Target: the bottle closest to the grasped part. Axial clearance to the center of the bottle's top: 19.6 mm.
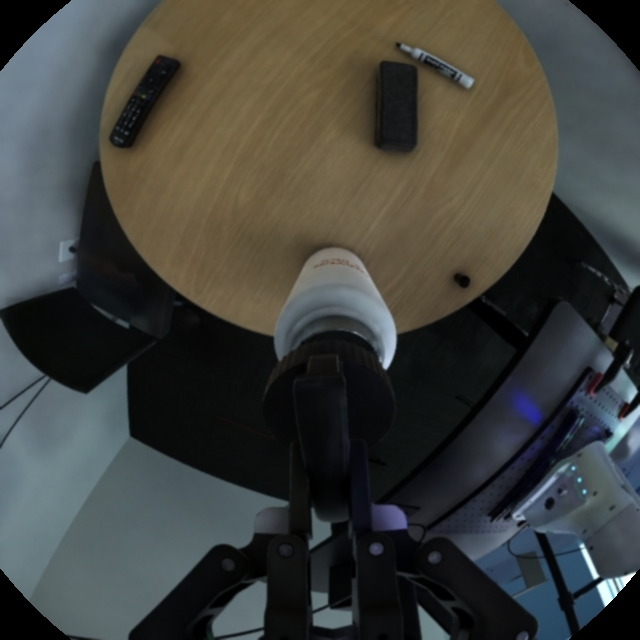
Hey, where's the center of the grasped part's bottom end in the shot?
(329, 393)
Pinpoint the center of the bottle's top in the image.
(335, 370)
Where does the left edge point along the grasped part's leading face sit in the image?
(269, 393)
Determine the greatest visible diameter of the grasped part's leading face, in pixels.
121
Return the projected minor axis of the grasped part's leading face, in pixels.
97
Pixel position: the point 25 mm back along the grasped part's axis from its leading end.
(329, 423)
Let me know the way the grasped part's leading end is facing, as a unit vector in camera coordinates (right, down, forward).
[0.03, -0.36, 0.93]
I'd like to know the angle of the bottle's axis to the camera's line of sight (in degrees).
32.5
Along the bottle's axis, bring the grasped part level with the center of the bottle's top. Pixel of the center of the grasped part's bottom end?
(329, 374)
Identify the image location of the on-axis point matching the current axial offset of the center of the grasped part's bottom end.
(336, 388)
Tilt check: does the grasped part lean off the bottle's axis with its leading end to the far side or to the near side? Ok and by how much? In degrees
0.8 degrees to the far side
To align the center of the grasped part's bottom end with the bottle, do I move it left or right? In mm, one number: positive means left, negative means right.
-3.9
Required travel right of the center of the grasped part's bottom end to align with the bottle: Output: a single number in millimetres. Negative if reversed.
3.9
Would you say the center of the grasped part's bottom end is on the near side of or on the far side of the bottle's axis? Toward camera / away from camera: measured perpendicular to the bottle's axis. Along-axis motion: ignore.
Far side
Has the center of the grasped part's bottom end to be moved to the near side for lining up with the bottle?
Yes
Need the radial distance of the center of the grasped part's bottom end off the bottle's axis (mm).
5.4
